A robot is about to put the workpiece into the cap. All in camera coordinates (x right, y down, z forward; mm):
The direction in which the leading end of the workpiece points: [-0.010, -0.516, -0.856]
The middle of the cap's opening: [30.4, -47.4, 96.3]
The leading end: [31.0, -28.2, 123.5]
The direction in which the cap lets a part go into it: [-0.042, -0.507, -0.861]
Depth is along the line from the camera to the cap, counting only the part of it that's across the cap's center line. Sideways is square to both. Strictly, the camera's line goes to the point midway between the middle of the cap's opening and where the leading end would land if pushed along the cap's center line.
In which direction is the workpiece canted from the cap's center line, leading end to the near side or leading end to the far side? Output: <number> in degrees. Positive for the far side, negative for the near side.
+1
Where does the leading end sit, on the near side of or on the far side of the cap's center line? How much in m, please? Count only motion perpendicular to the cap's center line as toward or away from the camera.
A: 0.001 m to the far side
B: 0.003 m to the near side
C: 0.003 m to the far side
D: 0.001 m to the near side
B
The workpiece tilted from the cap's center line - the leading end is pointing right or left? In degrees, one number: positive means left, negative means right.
-2
